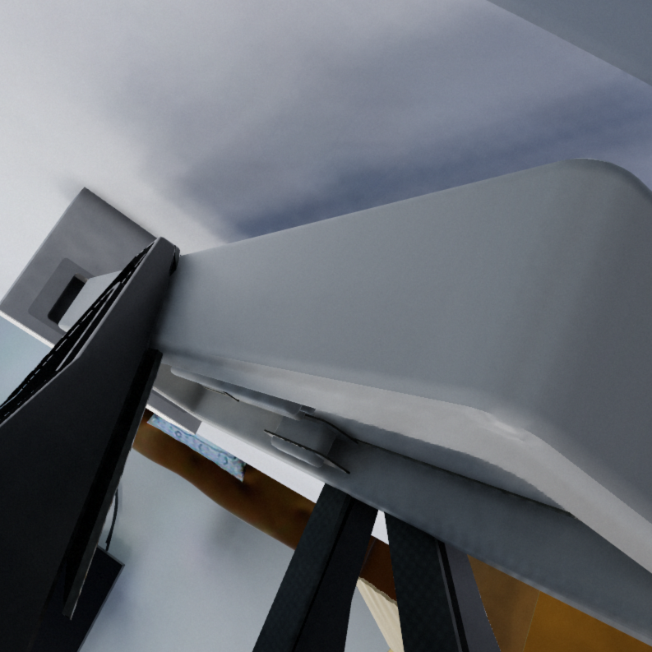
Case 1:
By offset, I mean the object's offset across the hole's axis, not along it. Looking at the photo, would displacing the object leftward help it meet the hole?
No

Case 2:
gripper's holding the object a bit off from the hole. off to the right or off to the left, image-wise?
to the left

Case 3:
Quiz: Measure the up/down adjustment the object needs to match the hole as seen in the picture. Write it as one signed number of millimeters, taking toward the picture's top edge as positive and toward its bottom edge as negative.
+4 mm

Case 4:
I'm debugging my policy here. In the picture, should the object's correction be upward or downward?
Upward
